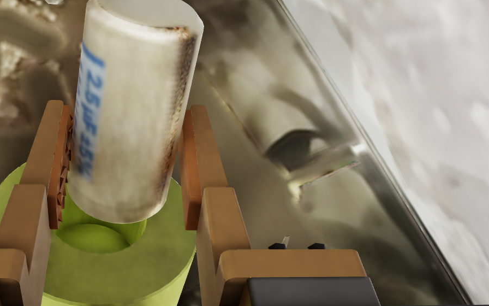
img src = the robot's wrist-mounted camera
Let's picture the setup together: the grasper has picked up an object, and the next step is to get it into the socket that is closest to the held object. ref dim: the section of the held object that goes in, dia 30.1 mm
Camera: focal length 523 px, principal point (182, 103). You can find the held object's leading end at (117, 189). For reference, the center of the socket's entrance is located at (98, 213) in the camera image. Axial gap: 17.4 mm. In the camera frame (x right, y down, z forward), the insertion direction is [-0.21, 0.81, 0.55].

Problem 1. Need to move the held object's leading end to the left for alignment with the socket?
yes
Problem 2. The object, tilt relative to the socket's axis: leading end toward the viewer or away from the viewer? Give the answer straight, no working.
toward
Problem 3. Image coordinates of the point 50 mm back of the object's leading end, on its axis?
(145, 39)
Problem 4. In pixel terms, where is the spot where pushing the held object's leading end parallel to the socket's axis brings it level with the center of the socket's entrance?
(109, 228)
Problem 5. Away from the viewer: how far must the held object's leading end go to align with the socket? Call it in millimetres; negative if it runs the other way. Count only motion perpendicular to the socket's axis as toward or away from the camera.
5.6
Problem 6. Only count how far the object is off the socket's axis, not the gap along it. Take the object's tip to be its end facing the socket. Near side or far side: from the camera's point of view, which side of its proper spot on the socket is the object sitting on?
Near side
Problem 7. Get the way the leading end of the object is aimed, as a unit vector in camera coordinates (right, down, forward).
[-0.21, 0.84, 0.50]
